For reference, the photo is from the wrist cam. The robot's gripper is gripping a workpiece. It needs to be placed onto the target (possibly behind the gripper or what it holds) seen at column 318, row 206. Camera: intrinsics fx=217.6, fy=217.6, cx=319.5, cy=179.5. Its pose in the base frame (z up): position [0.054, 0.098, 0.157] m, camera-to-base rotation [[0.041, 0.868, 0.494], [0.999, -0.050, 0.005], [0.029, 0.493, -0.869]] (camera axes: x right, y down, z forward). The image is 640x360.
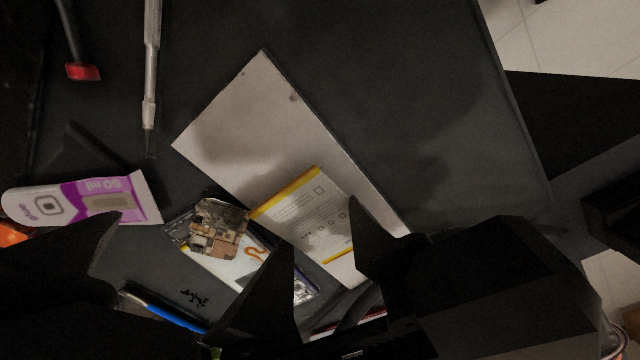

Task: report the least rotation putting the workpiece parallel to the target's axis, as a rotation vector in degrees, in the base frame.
[1, -8, 0]

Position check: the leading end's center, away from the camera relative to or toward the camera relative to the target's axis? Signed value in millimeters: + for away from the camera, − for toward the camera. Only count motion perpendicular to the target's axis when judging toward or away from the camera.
-0.5

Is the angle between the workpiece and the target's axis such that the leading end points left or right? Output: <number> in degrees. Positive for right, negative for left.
-1

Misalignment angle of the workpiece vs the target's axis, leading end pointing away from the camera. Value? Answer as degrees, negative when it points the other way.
-8

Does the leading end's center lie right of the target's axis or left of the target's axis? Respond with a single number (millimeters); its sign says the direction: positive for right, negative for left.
1.0

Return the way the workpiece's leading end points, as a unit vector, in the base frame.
[-0.14, -0.02, -0.99]

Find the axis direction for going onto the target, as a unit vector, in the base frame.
[0.00, 0.00, -1.00]
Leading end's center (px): (320, 221)
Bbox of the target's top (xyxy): [174, 60, 418, 285]
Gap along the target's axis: 20.2 mm
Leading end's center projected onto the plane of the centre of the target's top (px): (319, 206)
